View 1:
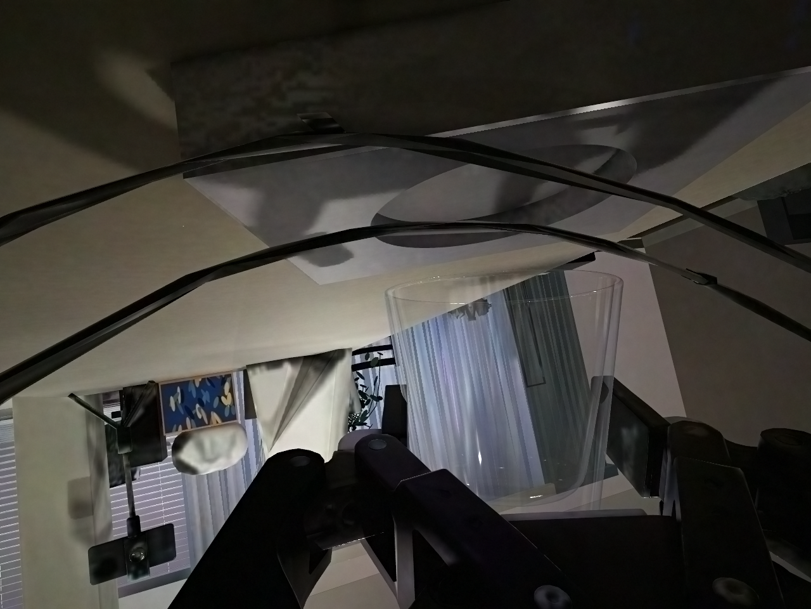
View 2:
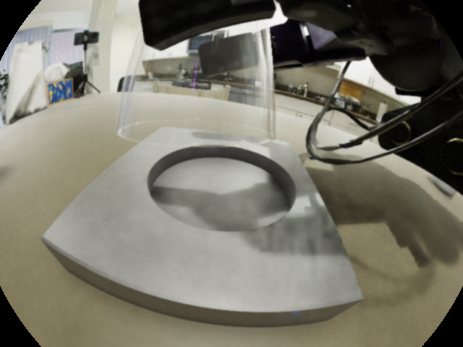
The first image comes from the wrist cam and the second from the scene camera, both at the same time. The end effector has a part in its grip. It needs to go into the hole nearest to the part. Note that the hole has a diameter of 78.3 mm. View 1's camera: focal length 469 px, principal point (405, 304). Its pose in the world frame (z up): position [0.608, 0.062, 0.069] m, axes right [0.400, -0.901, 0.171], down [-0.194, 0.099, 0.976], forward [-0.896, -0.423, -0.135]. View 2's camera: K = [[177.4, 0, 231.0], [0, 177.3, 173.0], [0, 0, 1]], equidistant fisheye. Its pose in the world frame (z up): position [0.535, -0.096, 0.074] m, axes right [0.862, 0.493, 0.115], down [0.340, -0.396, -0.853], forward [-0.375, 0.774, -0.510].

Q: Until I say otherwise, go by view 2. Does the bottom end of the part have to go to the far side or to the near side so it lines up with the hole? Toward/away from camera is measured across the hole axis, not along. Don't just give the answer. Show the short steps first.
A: View 2: leading end at (196, 127), hole at (223, 173)
View 1: leading end at (497, 289), hole at (497, 208)
Let g be the gap along the axis, d the offset away from view 2's camera, and s the offset to the right in view 2
s ≈ -15.3 mm
In view 2 it looks 20.6 mm out along the axis: 0.86 g + 0.51 d + 0.05 s = 20.6
In view 1 it looks -5.2 mm across the axis (right is positive): -1.0 d + 0.07 s = -5.2
Solving: g = 22.4 mm, d = 4.1 mm
Answer: Near side

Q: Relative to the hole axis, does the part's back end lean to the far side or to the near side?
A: Far side
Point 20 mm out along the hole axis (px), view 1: (510, 272)
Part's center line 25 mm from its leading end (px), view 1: (501, 365)
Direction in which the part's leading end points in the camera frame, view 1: [-0.03, -0.99, 0.11]
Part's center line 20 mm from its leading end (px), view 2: (198, 87)
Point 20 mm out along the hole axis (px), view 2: (227, 137)
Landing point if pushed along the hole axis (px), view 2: (194, 168)
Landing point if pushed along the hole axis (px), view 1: (484, 225)
